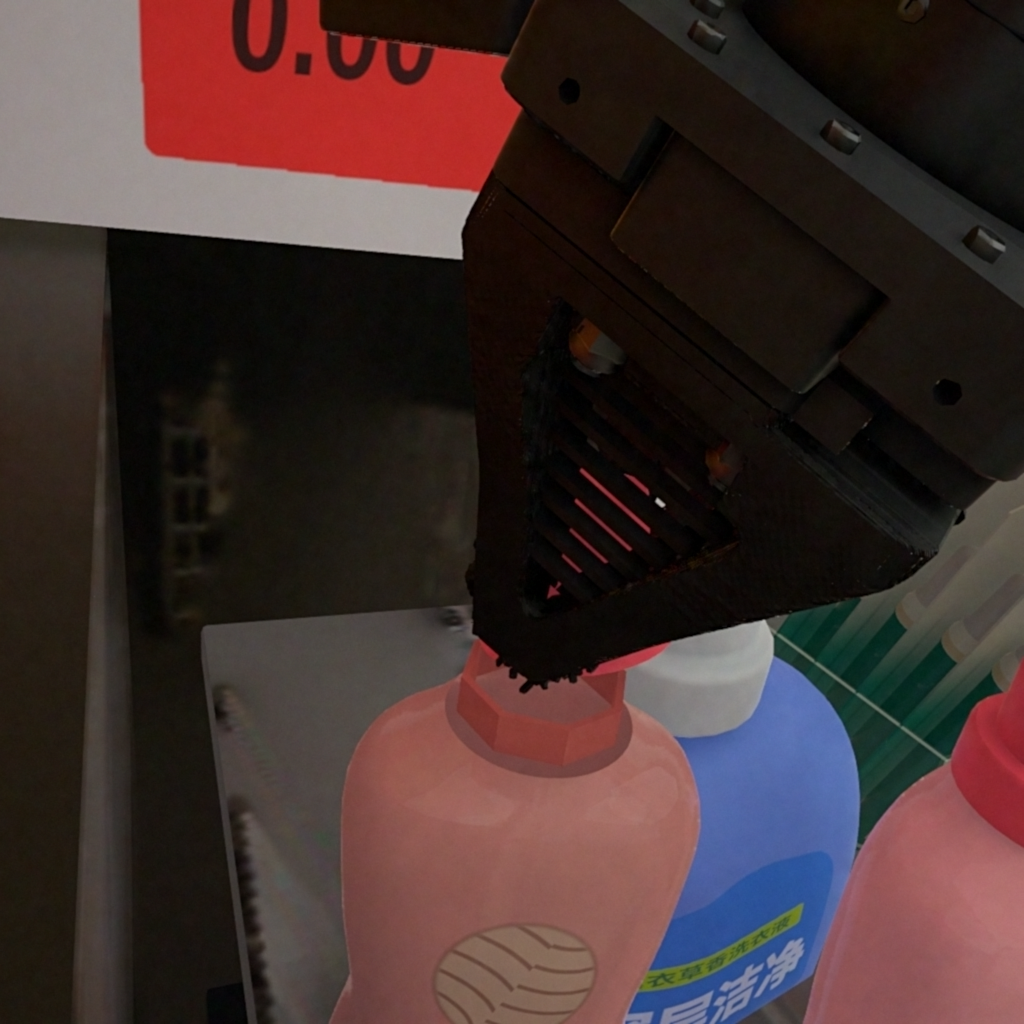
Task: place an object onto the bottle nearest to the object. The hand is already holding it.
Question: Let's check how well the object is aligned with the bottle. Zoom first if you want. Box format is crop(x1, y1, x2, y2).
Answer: crop(410, 480, 720, 790)
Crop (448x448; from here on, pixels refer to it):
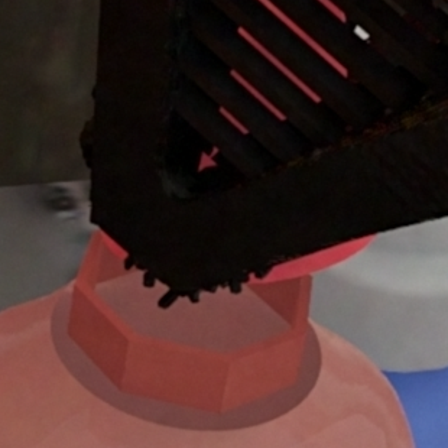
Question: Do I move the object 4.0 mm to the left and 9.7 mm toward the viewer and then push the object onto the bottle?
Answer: No. Swing the object's upper end 13° to the right and 5° toward the viewer, pivoting on its bottom. Then make that move, and slide it straight on.
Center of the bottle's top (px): [195, 280]
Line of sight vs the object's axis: 63°
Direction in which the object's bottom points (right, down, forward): [0.08, 0.94, 0.34]
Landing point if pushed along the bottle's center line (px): [235, 243]
